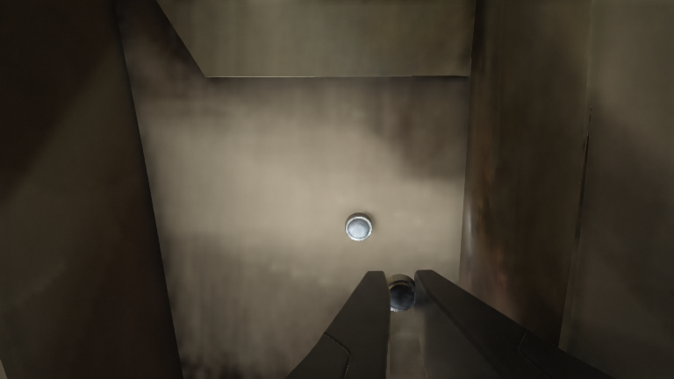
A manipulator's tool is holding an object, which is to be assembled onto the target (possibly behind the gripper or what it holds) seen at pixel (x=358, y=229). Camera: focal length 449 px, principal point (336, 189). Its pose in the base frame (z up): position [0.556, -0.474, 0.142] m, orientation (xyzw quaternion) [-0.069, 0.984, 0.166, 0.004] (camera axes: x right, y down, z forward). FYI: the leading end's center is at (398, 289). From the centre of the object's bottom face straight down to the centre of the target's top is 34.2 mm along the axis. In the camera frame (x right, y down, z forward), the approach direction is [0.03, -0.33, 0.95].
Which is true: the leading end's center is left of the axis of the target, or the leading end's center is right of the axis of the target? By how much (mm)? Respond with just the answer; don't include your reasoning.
9 mm right
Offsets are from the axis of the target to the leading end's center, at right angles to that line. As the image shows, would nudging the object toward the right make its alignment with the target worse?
Yes
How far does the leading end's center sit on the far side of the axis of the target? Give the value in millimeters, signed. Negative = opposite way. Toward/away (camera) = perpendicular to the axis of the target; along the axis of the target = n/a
2
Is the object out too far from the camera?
Yes
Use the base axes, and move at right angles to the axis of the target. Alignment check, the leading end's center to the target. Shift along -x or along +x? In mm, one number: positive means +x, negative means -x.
9
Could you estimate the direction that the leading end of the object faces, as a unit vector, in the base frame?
[0.02, 0.07, -1.00]
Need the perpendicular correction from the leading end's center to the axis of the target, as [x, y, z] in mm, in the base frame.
[9.0, 0.7, 0.0]
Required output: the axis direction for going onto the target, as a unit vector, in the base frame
[0.00, 0.00, -1.00]
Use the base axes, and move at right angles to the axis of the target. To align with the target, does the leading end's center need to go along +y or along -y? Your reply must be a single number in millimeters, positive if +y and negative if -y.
1
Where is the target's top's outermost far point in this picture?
(360, 241)
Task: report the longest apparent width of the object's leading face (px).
37
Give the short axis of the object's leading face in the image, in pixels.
33
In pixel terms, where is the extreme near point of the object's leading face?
(396, 273)
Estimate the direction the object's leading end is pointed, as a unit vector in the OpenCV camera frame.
[0.01, -0.26, 0.97]
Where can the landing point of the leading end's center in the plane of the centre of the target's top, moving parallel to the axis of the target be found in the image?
(387, 231)
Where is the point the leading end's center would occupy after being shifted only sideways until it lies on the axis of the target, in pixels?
(360, 287)
